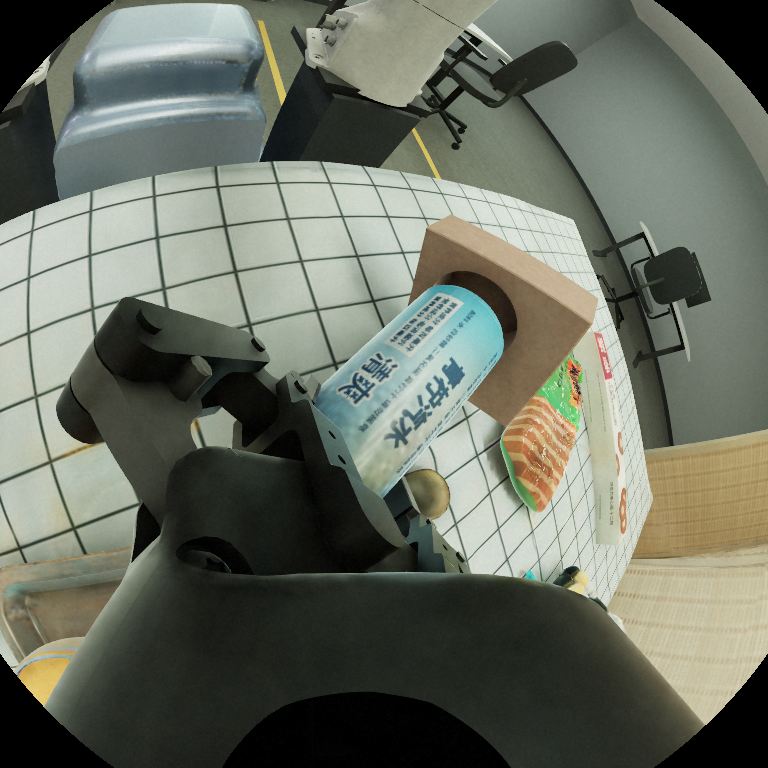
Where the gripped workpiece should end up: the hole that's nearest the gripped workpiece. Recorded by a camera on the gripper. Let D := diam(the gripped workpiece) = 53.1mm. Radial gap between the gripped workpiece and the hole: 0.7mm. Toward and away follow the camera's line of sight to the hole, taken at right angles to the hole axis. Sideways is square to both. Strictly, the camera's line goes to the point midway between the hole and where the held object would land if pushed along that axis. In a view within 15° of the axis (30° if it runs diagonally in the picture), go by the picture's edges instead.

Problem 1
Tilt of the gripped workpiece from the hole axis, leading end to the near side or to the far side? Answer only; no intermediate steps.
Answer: Near side
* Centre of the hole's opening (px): (471, 316)
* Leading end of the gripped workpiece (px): (465, 322)
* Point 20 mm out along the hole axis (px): (455, 334)
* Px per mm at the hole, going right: 1.8
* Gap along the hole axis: 8 mm
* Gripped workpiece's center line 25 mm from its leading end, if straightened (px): (443, 347)
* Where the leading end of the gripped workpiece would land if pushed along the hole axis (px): (471, 315)
